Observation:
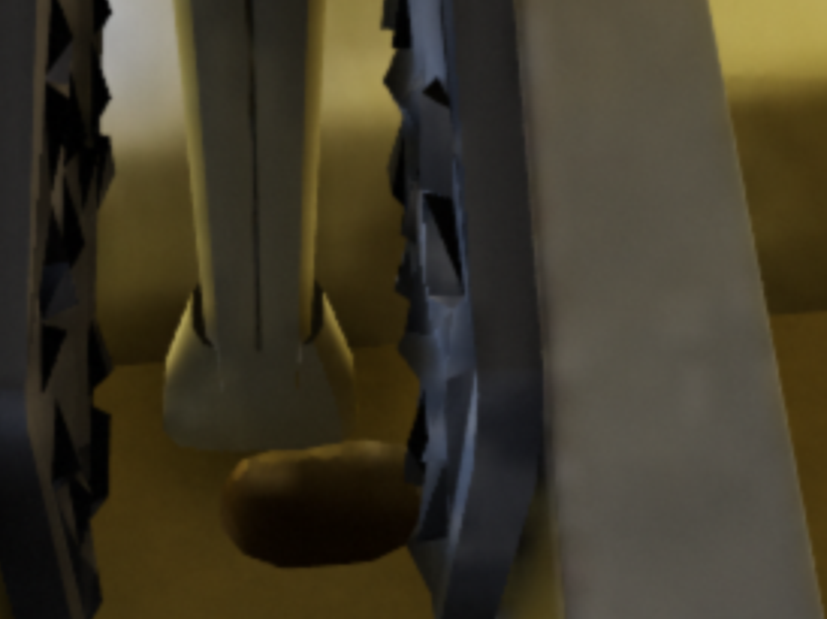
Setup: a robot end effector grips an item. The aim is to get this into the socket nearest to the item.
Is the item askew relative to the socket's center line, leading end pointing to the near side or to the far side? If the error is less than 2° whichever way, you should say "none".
Near side
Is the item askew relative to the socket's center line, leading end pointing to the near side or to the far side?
Near side
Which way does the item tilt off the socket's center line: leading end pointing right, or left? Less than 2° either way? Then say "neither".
Left
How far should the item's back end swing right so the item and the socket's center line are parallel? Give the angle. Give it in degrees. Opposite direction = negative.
-11
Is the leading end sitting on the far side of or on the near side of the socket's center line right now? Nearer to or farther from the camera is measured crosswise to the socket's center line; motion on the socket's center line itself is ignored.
Far side
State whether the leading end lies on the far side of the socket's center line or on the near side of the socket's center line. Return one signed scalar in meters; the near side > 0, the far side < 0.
-0.0054
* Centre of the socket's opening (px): (326, 503)
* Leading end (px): (260, 427)
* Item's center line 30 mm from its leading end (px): (254, 121)
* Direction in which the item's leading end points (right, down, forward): [0.04, 0.61, 0.79]
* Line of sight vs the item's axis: 36°
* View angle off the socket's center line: 23°
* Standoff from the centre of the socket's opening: 0.0034 m
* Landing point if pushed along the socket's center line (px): (267, 447)
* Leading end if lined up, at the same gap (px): (320, 484)
